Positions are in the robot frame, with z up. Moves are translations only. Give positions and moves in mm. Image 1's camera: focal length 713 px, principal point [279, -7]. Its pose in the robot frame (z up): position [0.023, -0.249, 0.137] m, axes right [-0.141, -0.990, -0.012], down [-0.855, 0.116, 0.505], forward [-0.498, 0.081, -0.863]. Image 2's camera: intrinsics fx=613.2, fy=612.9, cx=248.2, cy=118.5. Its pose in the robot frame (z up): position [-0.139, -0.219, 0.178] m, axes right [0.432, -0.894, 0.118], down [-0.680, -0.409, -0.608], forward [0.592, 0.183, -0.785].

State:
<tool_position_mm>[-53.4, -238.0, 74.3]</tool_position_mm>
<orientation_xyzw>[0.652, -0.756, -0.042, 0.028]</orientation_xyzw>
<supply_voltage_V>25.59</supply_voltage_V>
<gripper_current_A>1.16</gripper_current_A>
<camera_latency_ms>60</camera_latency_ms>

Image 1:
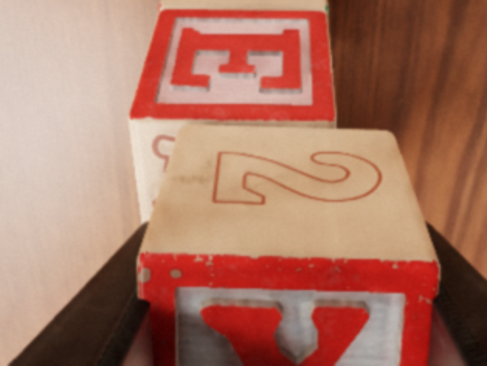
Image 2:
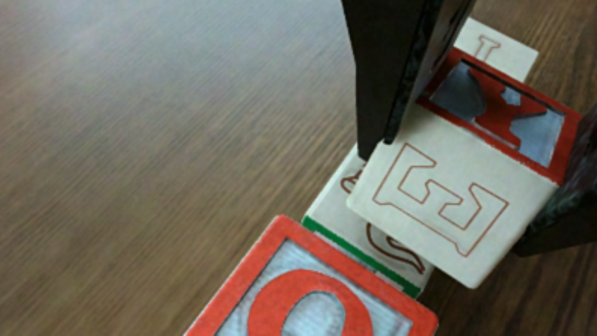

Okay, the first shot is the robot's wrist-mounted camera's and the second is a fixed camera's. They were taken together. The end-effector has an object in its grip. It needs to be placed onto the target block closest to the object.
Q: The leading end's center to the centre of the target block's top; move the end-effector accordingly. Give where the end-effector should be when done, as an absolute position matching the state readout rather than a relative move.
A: [-52.6, -230.6, 69.6]
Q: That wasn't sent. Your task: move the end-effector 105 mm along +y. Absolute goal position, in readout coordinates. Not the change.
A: [-53.4, -133.0, 74.3]
